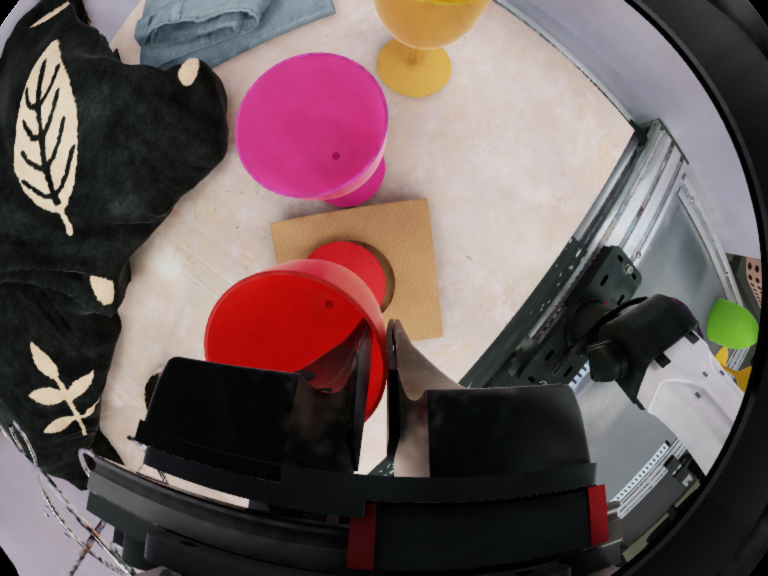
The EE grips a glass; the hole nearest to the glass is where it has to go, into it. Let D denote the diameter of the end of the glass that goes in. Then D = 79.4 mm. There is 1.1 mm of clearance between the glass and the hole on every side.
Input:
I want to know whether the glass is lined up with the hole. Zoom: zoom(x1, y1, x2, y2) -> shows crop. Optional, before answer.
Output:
zoom(240, 200, 480, 440)
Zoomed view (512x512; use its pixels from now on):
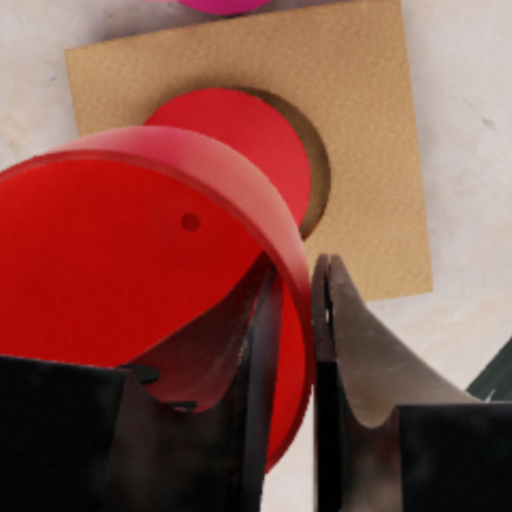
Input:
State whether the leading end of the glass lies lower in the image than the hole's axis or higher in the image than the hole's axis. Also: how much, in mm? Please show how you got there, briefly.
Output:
Leading end at (216, 181), hole at (238, 179)
Gap along the axis ≈ 12.0 mm
Pushed straight in, it lands at (220, 176)
Its miss has a component of 2.8 px up in the image
Scale that way ≈ 2.22 px/mm
Offset = 2.8 / 2.22 = 1.3 mm
=> Higher, 1.3 mm
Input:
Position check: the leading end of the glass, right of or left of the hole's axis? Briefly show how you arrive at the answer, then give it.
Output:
Leading end at (216, 181), hole at (238, 179)
Gap along the axis ≈ 12.0 mm
Pushed straight in, it lands at (220, 176)
Its miss has a component of 17.6 px left
Scale that way ≈ 2.25 px/mm
Offset = 17.6 / 2.25 = 7.8 mm
=> Left
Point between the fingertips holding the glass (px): (300, 244)
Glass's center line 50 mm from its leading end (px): (197, 211)
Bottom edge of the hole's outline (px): (240, 267)
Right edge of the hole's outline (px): (330, 179)
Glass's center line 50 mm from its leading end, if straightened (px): (198, 211)
